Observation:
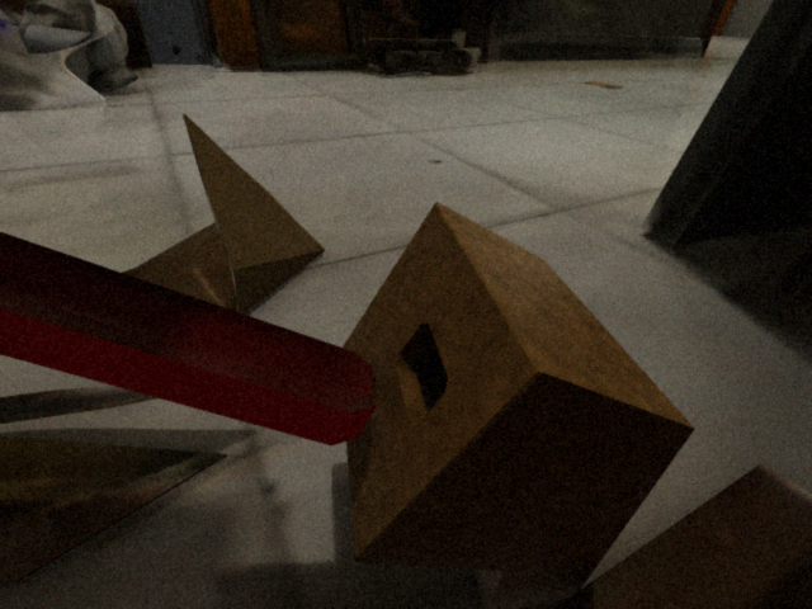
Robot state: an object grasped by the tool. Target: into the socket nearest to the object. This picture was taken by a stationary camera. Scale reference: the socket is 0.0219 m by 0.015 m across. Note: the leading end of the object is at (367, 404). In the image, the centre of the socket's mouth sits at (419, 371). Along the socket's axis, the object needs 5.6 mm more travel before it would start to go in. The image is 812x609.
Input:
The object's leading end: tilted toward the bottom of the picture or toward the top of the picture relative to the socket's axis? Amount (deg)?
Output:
2° down

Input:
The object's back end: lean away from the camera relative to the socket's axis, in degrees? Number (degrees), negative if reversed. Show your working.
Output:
If it were straight, the object would be seen about 65° from end-on
It's seen about 77° from end-on
Its back end leans 77 - 65 = 12° further from the camera, so its leading end points nearer to the camera
=> 12

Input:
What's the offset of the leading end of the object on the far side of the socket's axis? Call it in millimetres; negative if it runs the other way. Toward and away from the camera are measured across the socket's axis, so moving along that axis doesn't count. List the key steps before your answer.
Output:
Leading end at (367, 404), socket at (419, 371)
Gap along the axis ≈ 5.6 mm
Pushed straight in, it lands at (387, 409)
Its miss has a component of 20.2 px further from the camera
Scale that way ≈ 2.11 px/mm
Offset = 20.2 / 2.11 = 9.6 mm
=> 9.6

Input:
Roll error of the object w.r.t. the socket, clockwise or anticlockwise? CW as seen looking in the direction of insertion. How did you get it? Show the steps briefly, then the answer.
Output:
Across its leading end, its midline runs from (357, 423) to (378, 383)
Matched to the socket, that would run from (357, 421) to (378, 385)
So it's rolled about 4° anticlockwise
=> anticlockwise
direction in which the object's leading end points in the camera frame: [0.91, 0.35, 0.24]
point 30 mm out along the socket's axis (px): (290, 331)
